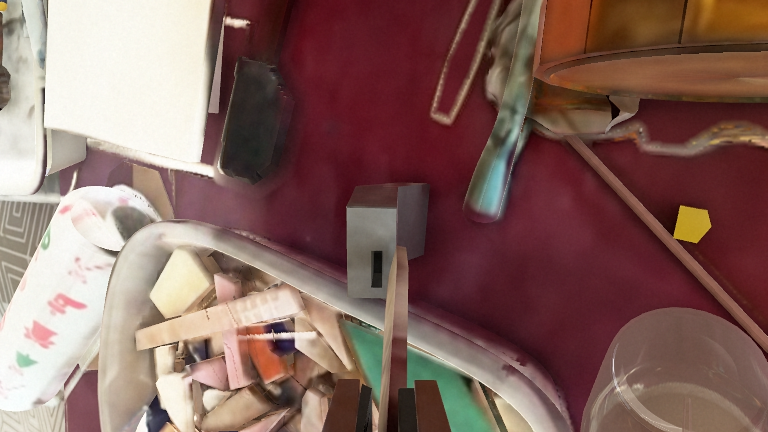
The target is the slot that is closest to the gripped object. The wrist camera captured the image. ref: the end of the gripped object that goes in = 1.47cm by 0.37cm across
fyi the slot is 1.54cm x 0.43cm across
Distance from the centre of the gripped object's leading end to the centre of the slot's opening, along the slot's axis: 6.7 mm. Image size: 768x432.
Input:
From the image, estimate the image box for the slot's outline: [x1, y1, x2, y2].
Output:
[371, 250, 382, 287]
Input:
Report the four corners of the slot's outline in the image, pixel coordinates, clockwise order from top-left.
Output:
[371, 250], [382, 250], [382, 287], [371, 287]
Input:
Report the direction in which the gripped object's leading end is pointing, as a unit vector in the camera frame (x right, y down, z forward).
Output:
[0.04, -0.27, 0.96]
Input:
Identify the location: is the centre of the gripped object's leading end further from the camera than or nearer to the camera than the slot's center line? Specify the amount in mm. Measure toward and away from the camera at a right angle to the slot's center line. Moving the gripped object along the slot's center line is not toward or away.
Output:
7 mm nearer
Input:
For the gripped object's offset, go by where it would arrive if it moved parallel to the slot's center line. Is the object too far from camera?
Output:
No
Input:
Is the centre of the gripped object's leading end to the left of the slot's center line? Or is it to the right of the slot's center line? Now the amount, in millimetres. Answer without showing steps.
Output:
8 mm right
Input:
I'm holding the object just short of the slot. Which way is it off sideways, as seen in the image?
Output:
Right.
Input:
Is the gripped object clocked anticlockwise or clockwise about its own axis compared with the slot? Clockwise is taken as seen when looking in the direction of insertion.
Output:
clockwise
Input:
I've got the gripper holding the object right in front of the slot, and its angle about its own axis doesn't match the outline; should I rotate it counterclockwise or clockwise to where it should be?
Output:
Rotate it 13° counterclockwise.
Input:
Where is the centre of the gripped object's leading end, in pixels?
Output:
[397, 261]
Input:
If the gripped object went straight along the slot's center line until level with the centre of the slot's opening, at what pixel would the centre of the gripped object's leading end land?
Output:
[397, 255]
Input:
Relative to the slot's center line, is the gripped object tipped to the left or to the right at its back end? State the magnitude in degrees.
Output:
0°
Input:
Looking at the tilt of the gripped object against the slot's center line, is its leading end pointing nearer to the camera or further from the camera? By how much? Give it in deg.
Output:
1° nearer
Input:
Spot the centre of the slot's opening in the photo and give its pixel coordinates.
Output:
[376, 269]
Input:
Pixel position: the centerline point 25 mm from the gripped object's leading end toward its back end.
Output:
[396, 289]
